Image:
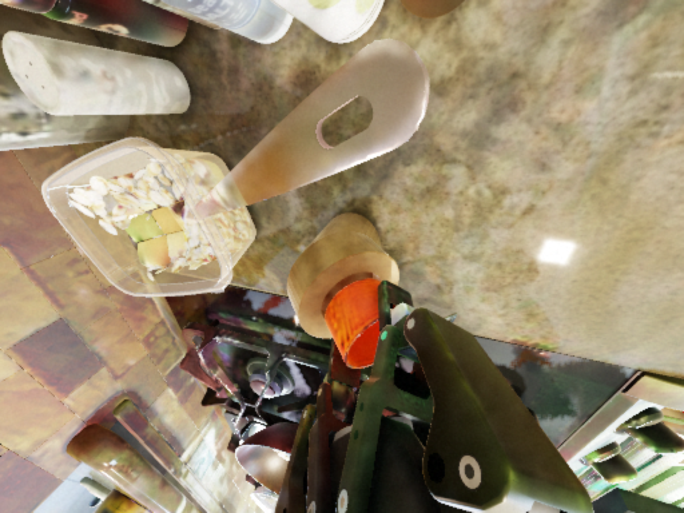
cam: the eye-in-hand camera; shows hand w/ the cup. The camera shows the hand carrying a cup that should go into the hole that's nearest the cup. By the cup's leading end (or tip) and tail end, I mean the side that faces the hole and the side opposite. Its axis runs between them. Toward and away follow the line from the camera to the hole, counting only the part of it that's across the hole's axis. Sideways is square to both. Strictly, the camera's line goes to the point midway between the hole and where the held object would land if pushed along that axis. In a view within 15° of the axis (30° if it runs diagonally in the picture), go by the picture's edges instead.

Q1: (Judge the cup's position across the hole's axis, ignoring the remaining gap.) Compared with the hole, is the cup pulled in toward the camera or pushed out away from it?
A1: Pulled in

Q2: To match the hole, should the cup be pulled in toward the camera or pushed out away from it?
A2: Pushed out

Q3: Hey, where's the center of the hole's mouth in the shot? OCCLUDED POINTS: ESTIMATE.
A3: (353, 299)

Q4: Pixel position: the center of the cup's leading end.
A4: (355, 303)

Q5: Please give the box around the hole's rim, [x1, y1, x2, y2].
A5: [321, 271, 382, 324]

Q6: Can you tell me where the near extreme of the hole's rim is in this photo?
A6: (340, 280)

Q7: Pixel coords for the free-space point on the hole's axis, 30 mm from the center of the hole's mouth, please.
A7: (374, 329)

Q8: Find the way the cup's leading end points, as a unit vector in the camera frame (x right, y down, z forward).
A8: [-0.45, -0.55, 0.70]

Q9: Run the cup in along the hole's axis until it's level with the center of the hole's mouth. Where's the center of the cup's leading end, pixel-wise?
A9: (351, 297)
